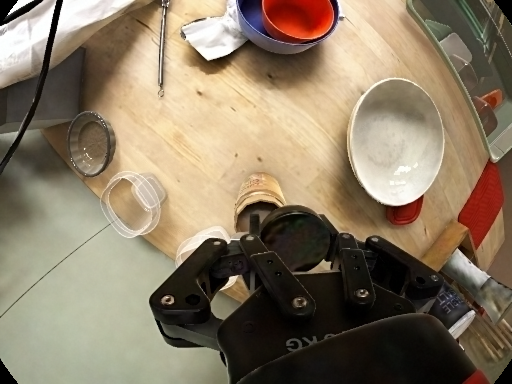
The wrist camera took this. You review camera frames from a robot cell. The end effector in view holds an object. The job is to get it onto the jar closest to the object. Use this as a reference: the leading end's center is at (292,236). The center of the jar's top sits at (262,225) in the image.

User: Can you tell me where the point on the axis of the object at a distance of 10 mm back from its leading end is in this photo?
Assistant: (294,243)
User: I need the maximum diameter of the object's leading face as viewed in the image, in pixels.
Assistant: 68
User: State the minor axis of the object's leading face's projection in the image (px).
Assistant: 58
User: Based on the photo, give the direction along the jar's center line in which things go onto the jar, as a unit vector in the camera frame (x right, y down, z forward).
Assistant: [-0.01, -0.29, 0.96]
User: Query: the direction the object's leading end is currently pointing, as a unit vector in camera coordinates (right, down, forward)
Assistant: [0.00, -0.29, 0.96]
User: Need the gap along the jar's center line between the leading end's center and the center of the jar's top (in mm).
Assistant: 14.8
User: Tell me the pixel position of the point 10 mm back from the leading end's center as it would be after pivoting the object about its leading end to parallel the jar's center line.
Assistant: (294,243)
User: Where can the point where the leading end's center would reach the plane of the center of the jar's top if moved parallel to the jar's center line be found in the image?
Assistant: (288,226)
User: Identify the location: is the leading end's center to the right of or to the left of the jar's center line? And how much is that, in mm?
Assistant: 19.7 mm right
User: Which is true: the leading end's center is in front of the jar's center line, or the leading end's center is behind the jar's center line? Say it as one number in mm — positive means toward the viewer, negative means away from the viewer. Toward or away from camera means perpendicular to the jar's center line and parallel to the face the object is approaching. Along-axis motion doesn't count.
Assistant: -6.2
